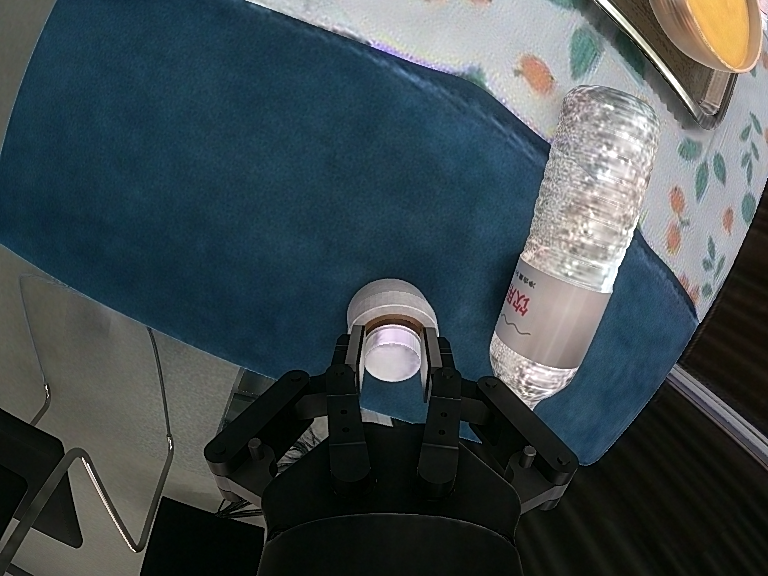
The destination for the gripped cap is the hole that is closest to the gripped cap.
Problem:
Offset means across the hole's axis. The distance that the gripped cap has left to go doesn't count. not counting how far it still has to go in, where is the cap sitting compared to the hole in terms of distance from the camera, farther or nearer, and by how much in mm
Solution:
nearer, 2 mm

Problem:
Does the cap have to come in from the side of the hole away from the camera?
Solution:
No

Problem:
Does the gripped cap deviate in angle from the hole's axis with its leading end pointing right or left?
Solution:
Right

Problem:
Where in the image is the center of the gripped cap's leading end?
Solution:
(393, 345)

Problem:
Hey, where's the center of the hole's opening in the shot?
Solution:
(393, 340)

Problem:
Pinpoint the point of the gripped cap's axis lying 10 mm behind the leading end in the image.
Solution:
(392, 358)

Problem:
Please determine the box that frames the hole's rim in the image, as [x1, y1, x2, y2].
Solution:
[363, 318, 422, 360]

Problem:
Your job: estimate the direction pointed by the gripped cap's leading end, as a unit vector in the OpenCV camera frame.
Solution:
[0.04, -0.57, 0.82]

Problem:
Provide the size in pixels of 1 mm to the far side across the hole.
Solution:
1.2

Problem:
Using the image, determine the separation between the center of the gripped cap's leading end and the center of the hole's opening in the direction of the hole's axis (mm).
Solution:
6 mm

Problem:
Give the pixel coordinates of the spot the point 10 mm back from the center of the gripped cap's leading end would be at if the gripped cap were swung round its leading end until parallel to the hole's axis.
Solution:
(393, 359)

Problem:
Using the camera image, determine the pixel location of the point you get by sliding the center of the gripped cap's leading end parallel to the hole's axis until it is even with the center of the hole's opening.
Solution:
(392, 338)

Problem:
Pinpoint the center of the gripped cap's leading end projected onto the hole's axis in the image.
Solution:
(393, 348)
